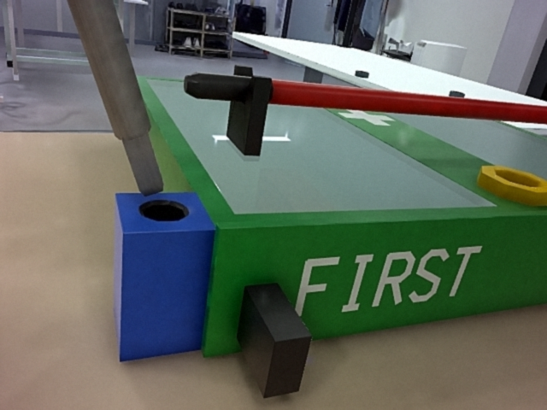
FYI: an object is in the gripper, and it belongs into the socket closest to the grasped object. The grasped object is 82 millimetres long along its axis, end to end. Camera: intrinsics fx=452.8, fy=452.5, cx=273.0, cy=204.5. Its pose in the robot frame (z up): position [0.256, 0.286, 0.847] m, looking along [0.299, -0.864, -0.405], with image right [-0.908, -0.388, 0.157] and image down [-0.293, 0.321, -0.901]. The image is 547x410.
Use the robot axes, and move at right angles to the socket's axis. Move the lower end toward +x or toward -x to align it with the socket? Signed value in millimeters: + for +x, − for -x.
-6.5
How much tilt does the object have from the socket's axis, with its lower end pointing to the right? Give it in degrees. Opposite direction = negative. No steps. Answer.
+18
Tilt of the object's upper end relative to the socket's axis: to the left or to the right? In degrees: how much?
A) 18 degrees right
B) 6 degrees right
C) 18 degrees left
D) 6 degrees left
C
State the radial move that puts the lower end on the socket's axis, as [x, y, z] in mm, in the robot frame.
[-6.5, 2.3, 0.0]
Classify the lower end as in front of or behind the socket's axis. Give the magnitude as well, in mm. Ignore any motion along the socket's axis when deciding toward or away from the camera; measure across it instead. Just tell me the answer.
5.6 mm behind
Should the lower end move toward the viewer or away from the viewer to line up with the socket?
toward
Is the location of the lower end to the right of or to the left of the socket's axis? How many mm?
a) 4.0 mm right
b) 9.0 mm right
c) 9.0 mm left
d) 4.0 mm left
d
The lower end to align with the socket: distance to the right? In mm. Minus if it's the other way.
+4.0
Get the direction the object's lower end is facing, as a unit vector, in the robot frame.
[-0.22, -0.24, -0.95]
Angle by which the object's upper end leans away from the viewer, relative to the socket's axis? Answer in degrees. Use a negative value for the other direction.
-4
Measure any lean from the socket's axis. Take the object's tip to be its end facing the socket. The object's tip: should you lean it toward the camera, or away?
toward
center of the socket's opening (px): [164, 210]
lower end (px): [152, 190]
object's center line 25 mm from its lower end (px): [129, 119]
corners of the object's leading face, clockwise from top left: [140, 189], [161, 183], [165, 191], [143, 198]
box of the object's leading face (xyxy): [140, 183, 165, 198]
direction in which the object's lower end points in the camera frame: [0.14, 0.84, 0.52]
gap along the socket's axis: 4.2 mm
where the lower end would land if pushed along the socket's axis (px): [152, 202]
